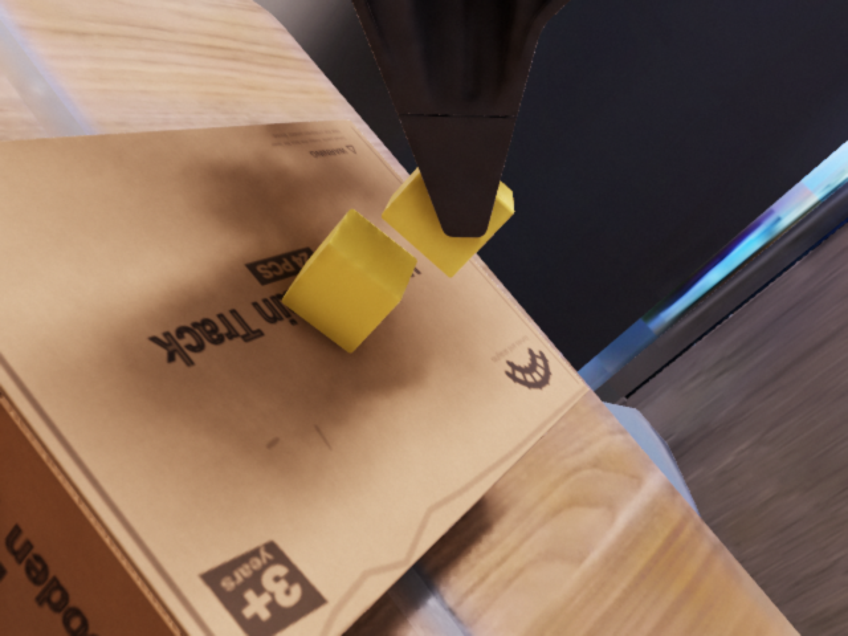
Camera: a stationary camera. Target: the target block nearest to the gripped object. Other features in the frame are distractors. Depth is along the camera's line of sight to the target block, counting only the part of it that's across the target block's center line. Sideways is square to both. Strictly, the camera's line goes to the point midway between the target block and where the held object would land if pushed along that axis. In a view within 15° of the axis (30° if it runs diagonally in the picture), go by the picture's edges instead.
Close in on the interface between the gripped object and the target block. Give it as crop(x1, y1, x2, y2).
crop(290, 180, 500, 390)
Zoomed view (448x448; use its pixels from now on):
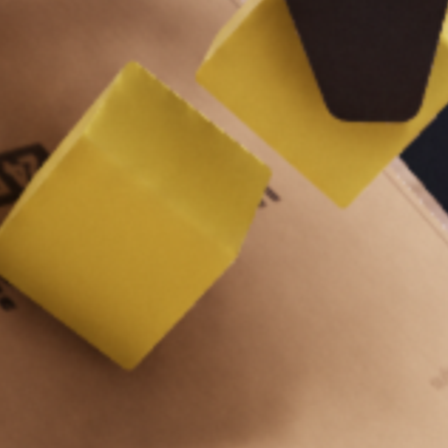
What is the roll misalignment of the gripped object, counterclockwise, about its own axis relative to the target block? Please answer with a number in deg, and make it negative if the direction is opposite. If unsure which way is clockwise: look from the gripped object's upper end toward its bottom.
-2.2
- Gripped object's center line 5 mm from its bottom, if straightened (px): [299, 96]
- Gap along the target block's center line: 11.7 mm
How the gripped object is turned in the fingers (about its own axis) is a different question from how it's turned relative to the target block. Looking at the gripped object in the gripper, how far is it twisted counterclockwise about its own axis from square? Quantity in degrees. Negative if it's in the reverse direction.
-2.3
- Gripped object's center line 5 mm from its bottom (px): [301, 94]
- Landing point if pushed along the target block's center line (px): [223, 180]
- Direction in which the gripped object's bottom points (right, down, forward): [-0.66, 0.69, 0.30]
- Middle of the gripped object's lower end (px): [276, 122]
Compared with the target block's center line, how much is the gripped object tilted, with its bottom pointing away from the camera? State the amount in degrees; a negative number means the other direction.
-12.4
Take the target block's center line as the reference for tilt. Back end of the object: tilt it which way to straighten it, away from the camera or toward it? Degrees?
Toward the camera, 12.4°
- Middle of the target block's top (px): [184, 153]
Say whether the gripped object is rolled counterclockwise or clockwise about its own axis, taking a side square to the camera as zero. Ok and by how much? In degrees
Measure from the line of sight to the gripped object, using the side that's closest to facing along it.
6.2° counterclockwise
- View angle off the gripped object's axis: 76.3°
